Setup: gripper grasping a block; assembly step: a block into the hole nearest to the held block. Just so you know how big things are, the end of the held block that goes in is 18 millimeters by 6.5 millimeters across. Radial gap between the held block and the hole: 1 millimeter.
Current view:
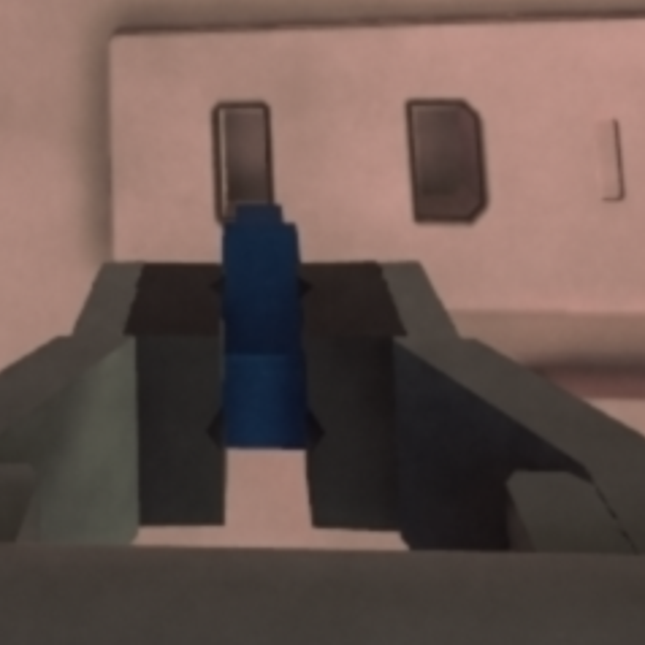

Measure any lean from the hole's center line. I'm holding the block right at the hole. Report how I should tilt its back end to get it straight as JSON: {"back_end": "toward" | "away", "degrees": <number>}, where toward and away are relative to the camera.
{"back_end": "toward", "degrees": 4}
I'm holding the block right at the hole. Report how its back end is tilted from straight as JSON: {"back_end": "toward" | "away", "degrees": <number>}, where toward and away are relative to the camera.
{"back_end": "away", "degrees": 4}
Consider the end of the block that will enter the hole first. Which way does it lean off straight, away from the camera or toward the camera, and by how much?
Toward the camera, 4°
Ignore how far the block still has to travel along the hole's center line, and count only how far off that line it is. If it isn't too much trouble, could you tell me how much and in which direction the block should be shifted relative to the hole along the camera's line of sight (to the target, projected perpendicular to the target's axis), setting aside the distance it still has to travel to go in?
5 mm toward the camera
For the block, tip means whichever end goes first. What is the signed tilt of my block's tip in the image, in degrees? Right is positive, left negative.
-2°
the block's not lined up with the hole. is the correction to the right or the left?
to the left
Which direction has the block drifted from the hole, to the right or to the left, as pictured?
It has drifted to the right.
